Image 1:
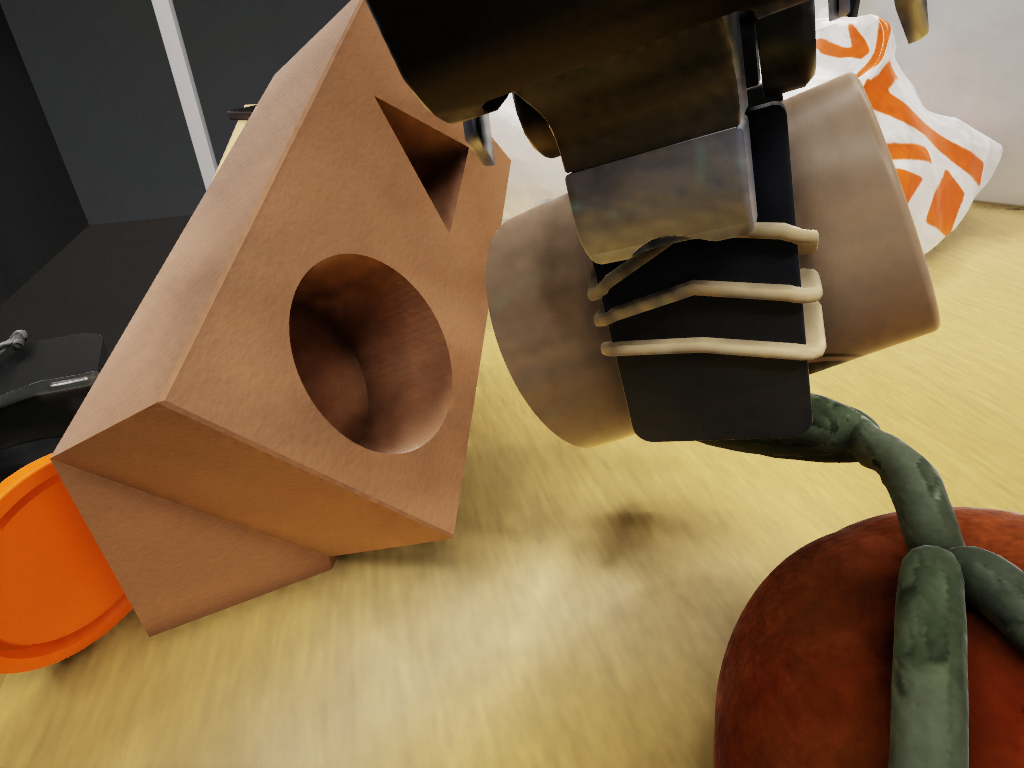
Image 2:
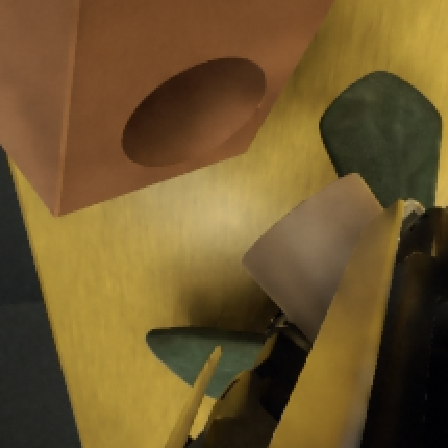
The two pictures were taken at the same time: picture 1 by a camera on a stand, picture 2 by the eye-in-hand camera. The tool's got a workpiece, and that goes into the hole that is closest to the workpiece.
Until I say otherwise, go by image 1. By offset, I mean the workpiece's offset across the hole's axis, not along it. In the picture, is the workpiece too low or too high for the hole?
It's too low in the picture.

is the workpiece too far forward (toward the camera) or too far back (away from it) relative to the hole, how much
too far back, 3.0 mm

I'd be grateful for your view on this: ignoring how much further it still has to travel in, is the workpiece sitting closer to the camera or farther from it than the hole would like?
farther

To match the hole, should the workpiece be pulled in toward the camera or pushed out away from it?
Pulled in
